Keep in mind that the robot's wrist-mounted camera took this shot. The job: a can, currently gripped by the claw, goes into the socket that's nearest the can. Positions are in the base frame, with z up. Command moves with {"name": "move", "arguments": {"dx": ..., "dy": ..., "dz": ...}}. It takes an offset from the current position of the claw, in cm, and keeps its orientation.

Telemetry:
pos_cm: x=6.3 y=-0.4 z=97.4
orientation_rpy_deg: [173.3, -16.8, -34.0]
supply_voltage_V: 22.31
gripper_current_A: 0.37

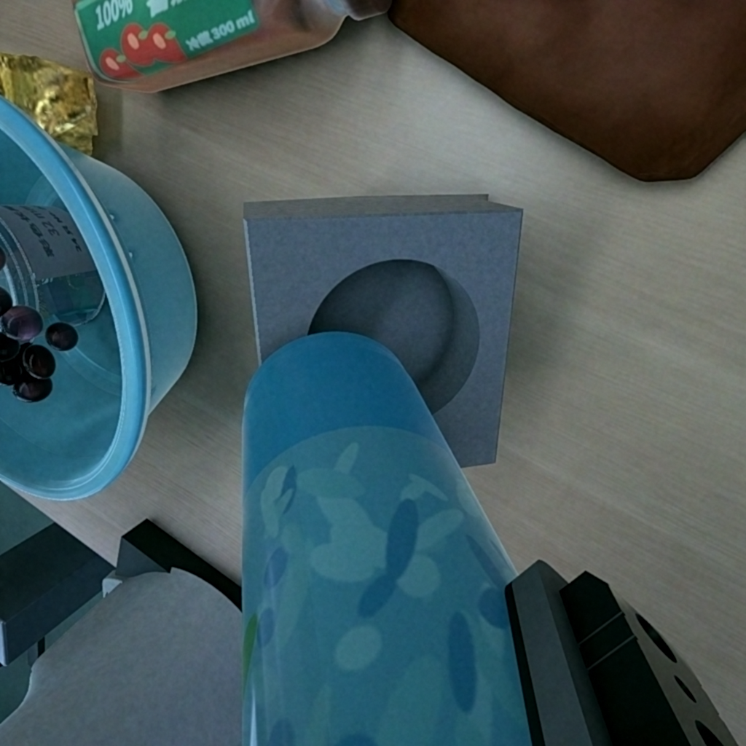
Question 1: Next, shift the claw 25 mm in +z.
{"name": "move", "arguments": {"dx": 0.0, "dy": 0.0, "dz": 2.5}}
